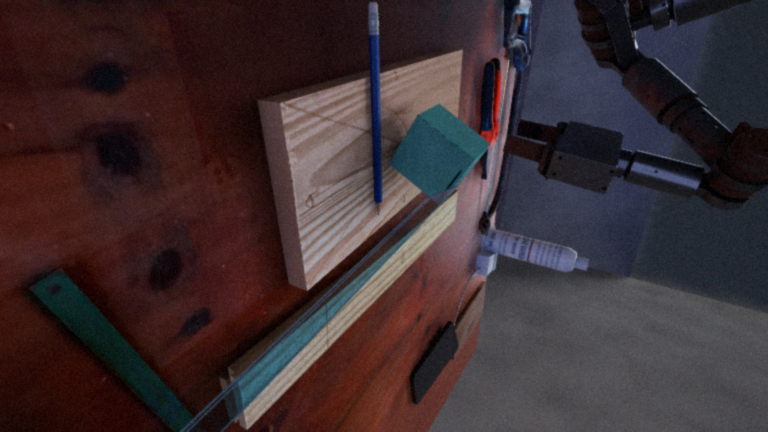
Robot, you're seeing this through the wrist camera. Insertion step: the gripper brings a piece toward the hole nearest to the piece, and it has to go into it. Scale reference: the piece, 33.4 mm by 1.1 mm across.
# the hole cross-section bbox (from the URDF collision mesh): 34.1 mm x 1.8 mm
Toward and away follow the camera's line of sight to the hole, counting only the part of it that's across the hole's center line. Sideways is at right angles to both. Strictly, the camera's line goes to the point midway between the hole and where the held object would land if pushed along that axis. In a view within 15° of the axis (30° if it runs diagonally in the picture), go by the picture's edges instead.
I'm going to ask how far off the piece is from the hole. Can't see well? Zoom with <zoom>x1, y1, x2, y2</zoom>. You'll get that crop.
<zoom>370, 160, 480, 270</zoom>
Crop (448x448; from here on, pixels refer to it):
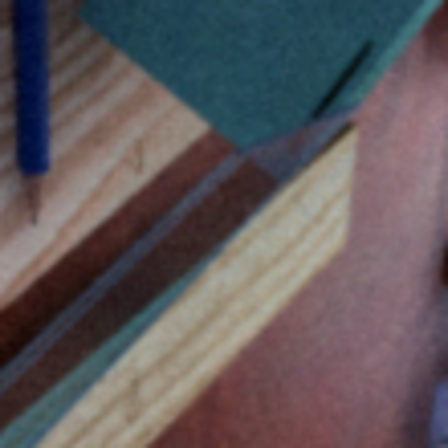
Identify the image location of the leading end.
(296, 128)
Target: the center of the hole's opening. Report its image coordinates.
(328, 99)
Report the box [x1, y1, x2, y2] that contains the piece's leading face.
[234, 101, 363, 154]
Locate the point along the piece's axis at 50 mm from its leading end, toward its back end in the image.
(191, 232)
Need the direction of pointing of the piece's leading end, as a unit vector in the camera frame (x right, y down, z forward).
[0.50, -0.43, 0.75]
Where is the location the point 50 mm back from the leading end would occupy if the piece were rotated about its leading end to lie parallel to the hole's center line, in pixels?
(190, 230)
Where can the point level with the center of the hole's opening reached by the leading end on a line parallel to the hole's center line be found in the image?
(321, 104)
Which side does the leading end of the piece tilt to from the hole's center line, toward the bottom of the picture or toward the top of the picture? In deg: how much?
0°
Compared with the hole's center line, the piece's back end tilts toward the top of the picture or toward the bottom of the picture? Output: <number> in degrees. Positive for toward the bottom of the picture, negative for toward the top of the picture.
0
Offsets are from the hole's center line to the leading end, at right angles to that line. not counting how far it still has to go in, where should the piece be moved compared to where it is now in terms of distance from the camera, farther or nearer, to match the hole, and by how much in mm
nearer, 2 mm
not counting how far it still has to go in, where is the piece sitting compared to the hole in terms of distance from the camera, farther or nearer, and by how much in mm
farther, 2 mm
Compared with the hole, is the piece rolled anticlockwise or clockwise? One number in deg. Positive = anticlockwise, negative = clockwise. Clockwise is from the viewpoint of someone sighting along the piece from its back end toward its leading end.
-26
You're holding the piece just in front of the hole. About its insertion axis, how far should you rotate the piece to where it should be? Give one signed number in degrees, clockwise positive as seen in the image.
-26°
